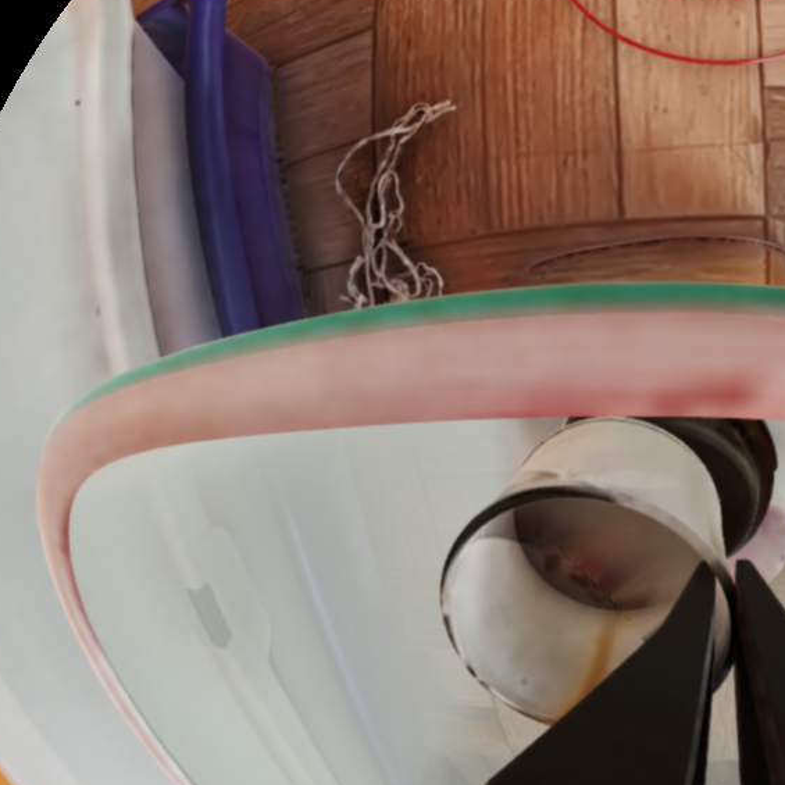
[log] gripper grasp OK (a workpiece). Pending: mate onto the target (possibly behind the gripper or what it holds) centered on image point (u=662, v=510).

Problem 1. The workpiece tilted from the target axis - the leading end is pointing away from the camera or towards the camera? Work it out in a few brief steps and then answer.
If it were straight, the workpiece would be seen about 31° from end-on
It's seen about 26° from end-on
Its tail end leans 31 - 26 = 5° towards the camera, so its leading end points away from the camera
So: Away
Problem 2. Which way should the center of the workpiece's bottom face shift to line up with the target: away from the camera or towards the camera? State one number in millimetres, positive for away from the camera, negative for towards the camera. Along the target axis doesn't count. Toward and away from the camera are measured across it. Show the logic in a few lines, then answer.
Leading end at (614, 520), target at (662, 510)
Gap along the axis ≈ 20.7 mm
Pushed straight on, it lands at (620, 489)
Its miss has a component of 15.4 px towards the camera
Scale that way ≈ 2.66 px/mm
Offset = 15.4 / 2.66 = 5.8 mm
So: 5.8
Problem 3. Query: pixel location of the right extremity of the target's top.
(731, 519)
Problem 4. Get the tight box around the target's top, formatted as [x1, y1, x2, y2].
[592, 445, 731, 567]
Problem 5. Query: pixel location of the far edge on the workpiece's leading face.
(605, 608)
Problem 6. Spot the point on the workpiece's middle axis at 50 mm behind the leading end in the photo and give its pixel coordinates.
(588, 618)
